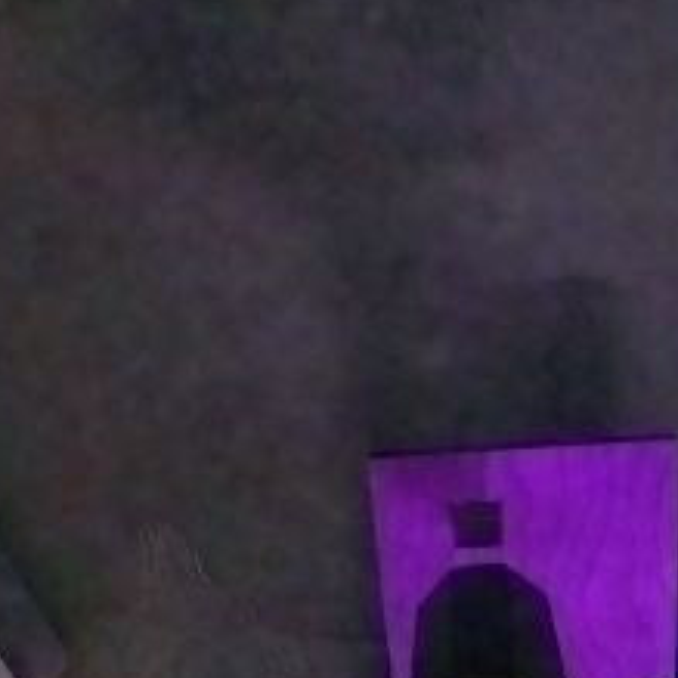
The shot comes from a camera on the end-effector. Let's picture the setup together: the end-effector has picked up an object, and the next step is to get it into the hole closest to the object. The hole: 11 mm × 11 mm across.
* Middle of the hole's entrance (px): (478, 525)
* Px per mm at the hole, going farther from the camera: 4.0
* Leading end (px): (481, 577)
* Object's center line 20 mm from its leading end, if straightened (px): (484, 618)
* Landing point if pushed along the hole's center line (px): (479, 549)
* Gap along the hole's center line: 16.5 mm
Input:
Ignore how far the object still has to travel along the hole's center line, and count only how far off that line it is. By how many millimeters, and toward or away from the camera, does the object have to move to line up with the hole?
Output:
6.3 mm toward the camera.
